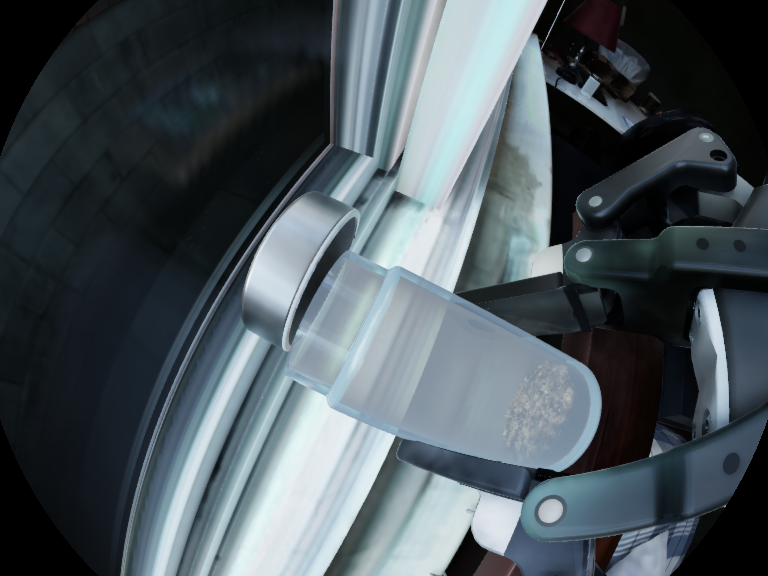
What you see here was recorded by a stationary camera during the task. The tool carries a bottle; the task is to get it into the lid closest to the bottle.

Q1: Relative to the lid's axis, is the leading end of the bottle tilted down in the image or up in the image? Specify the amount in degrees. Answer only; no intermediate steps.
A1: 0°

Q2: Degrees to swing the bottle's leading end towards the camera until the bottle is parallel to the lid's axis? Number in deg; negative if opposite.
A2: +1

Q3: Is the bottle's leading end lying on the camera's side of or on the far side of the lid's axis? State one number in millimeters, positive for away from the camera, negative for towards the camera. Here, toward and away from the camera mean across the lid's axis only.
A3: -1.5

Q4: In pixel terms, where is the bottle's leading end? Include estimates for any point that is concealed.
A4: (318,313)

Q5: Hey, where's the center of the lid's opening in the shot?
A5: (324,281)

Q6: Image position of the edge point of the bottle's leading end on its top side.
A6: (349,251)

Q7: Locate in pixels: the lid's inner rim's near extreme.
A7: (312,270)

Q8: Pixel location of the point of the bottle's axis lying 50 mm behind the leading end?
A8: (474,385)

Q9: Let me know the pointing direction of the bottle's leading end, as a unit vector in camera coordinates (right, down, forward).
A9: [-0.90, -0.44, -0.03]

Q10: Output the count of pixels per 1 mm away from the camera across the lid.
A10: 0.6

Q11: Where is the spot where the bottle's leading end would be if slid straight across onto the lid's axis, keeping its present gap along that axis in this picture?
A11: (332,286)

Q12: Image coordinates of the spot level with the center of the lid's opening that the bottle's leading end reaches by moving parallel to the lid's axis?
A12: (309,308)
